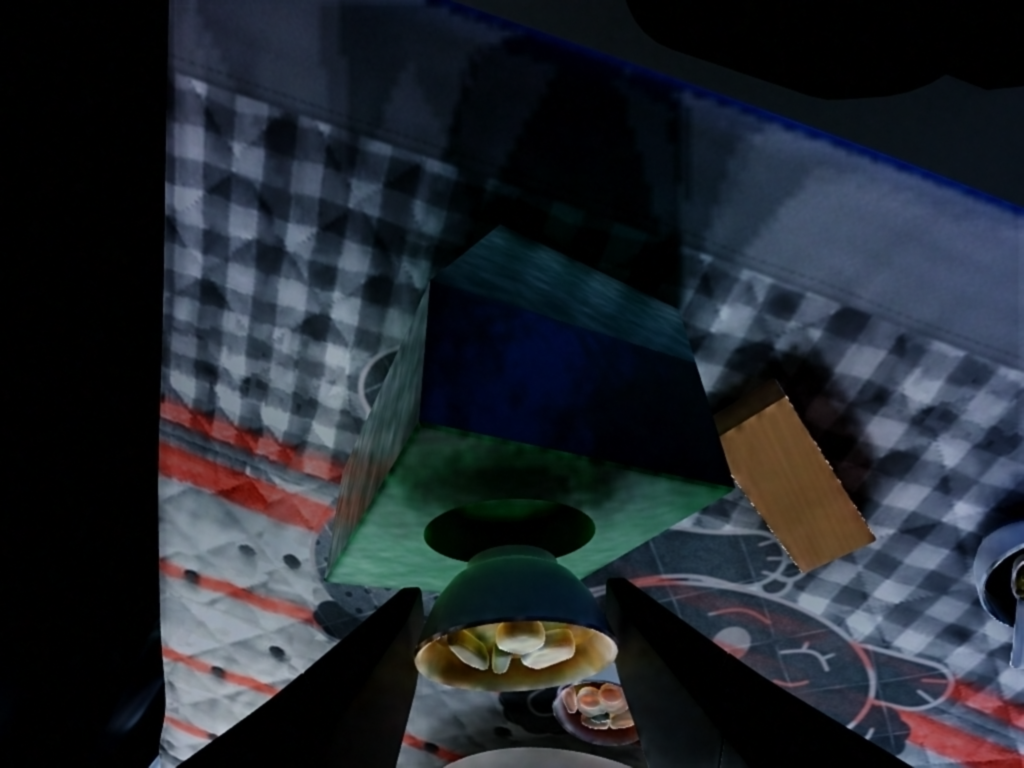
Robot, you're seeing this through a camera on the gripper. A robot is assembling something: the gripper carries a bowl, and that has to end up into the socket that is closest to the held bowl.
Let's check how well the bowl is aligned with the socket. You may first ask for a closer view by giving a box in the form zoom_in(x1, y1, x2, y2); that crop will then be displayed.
zoom_in(360, 450, 660, 750)
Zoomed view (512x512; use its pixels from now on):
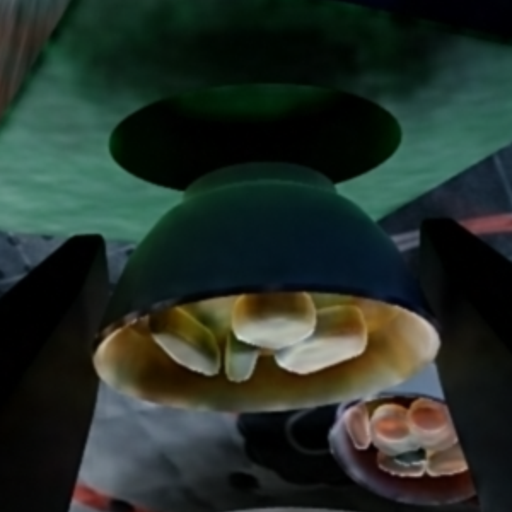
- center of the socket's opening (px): [255, 146]
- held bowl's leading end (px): [259, 200]
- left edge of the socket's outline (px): [109, 152]
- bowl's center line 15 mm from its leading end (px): [265, 314]
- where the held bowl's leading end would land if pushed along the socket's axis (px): [257, 148]

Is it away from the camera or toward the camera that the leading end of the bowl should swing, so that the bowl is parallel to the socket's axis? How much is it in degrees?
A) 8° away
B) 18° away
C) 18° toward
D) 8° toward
D

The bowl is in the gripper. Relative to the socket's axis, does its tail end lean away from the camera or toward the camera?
toward

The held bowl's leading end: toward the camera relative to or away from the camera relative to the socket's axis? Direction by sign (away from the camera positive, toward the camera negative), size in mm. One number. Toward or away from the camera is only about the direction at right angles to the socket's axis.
0.5

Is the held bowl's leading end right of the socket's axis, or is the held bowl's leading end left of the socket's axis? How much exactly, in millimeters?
0.3 mm right

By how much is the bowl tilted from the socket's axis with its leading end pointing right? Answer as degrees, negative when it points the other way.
-1

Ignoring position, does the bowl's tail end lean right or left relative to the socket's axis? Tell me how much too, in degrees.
1° right
